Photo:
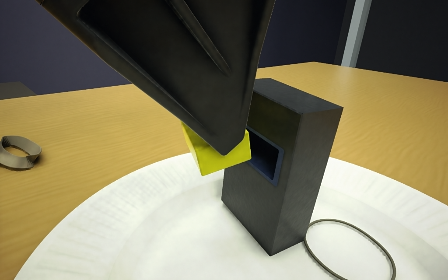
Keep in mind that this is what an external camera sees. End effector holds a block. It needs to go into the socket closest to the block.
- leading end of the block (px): (237, 129)
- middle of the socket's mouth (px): (255, 150)
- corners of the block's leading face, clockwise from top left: (224, 102), (249, 131), (252, 159), (228, 128)
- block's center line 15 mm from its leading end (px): (209, 139)
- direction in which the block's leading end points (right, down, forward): [0.93, -0.31, 0.20]
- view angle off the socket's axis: 55°
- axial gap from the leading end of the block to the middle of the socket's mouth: 8 mm
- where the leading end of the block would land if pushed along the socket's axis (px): (250, 127)
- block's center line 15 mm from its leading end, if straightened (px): (211, 134)

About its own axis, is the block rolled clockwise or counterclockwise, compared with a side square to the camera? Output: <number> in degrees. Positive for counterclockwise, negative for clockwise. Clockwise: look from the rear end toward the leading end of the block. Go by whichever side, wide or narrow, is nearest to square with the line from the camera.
-36

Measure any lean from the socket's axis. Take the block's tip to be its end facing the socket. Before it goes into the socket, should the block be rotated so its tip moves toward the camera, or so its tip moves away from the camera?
It should be rotated so its tip moves away from the camera.

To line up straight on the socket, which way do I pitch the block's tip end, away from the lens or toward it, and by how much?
Away from the lens, 18°

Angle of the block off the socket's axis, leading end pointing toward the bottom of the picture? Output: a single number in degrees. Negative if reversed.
-7

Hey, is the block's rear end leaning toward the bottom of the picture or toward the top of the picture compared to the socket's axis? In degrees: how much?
down, 7°
